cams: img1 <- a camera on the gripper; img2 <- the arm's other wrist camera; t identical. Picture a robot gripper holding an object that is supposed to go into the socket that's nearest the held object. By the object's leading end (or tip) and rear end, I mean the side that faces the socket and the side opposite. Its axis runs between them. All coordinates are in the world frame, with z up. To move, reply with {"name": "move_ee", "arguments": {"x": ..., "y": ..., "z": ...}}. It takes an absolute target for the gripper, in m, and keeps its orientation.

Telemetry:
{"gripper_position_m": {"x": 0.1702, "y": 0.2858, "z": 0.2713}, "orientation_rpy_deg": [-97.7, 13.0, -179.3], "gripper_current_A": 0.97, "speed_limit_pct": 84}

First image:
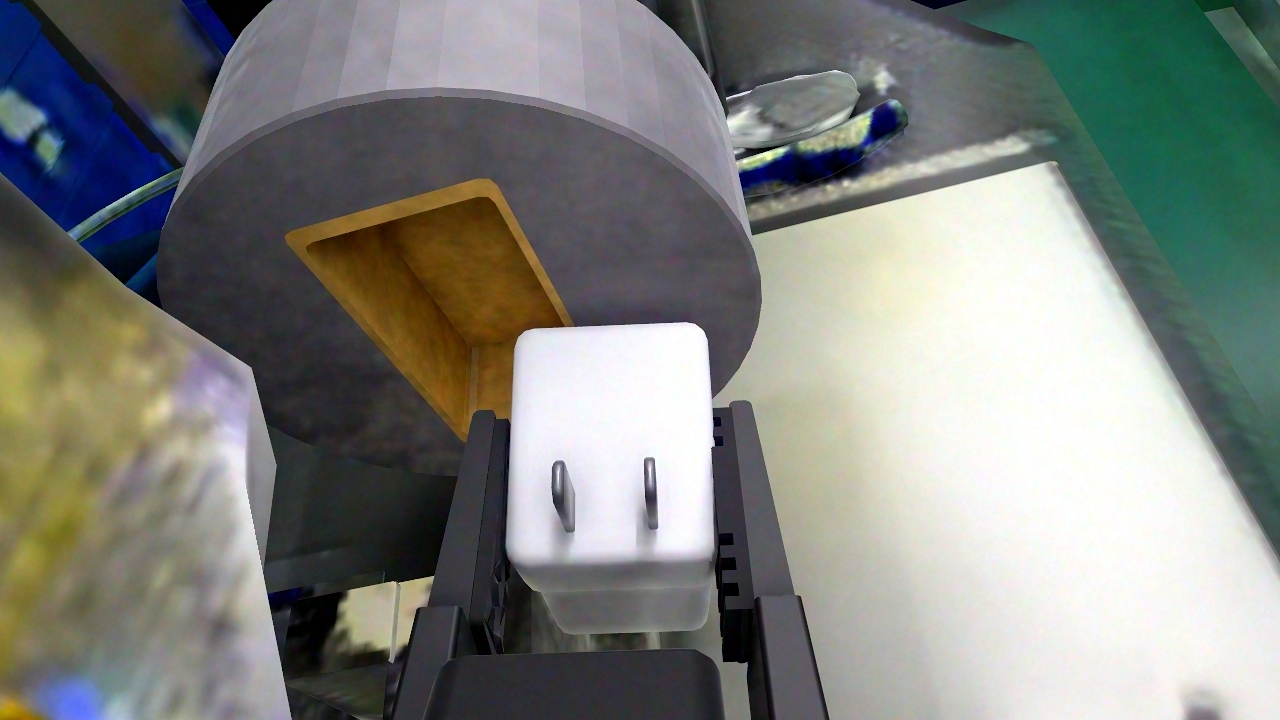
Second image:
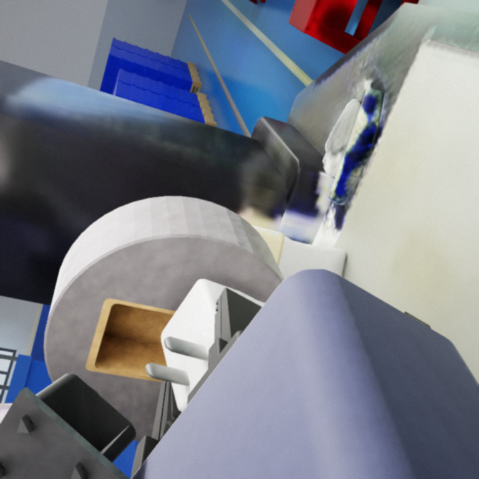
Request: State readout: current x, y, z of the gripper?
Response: {"x": 0.1702, "y": 0.2858, "z": 0.2713}
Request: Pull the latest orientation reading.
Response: [-97.7, 13.0, -179.3]
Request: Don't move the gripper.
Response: {"name": "move_ee", "arguments": {"x": 0.1702, "y": 0.2858, "z": 0.2713}}
